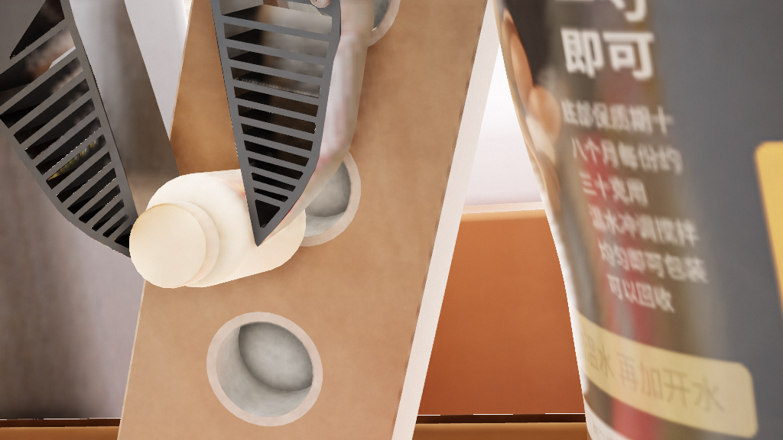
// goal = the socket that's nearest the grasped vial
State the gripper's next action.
Swing the grasped vial's tail end 11° toward the bottom of the picture, pivoting on its leading end. Move the grasped vial 4 mm to the right and 4 mm toward the top of the picture. Then push it straight in.

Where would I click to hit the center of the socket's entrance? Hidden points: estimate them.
[299, 185]

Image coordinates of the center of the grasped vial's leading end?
[259, 219]

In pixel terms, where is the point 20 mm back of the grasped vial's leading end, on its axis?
[225, 226]

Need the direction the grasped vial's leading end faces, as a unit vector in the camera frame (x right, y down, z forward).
[0.25, -0.06, 0.97]

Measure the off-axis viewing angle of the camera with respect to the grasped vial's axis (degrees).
19

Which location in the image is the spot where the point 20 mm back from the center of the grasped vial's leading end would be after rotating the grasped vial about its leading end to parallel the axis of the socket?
[228, 246]

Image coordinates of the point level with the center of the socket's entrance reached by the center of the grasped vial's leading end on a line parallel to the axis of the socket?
[279, 201]
